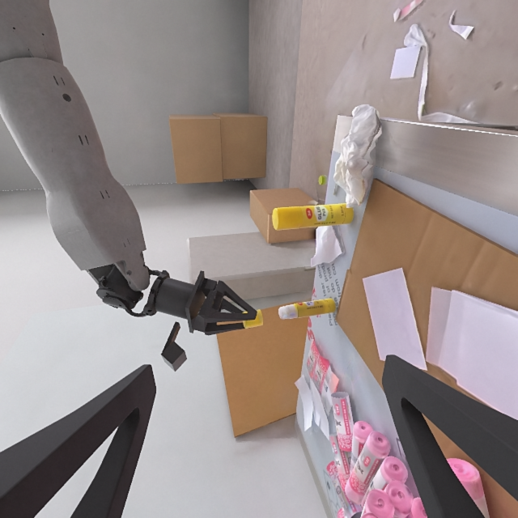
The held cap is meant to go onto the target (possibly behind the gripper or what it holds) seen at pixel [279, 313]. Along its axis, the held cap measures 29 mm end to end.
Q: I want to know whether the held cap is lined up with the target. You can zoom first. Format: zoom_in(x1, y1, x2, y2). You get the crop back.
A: zoom_in(240, 250, 340, 350)
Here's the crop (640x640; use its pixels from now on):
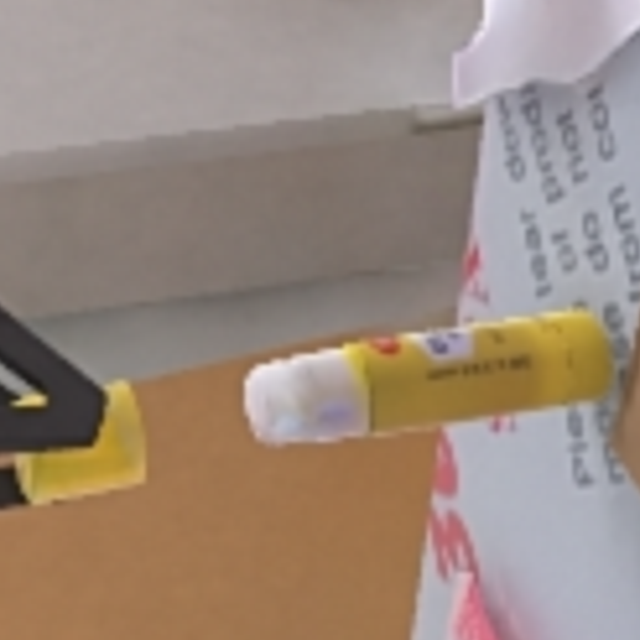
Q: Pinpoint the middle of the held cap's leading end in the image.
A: (132, 432)
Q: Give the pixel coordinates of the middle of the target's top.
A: (251, 407)
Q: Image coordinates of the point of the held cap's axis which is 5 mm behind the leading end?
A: (113, 436)
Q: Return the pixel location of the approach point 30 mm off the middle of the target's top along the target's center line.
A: (139, 425)
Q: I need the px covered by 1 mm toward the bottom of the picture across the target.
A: 3.9
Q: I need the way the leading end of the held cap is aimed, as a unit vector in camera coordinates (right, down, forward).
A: [0.96, -0.13, 0.23]
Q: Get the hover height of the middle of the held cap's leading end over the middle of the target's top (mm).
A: 32
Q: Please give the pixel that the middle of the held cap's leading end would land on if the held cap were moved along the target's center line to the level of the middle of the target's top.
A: (252, 413)
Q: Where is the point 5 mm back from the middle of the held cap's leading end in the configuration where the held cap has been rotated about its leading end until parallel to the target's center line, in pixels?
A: (113, 435)
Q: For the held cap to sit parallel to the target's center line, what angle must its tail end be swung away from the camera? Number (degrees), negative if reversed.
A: 0
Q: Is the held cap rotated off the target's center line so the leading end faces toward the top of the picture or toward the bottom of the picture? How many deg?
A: 1° up
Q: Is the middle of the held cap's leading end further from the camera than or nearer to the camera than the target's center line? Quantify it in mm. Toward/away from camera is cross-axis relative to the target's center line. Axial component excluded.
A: Can't tell exactly from this view: probably between 16 mm nearer and 5 mm further. A closer look or another angle would help.
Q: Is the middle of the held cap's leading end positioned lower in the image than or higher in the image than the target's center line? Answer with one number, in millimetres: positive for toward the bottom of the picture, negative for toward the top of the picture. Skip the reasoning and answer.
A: 2
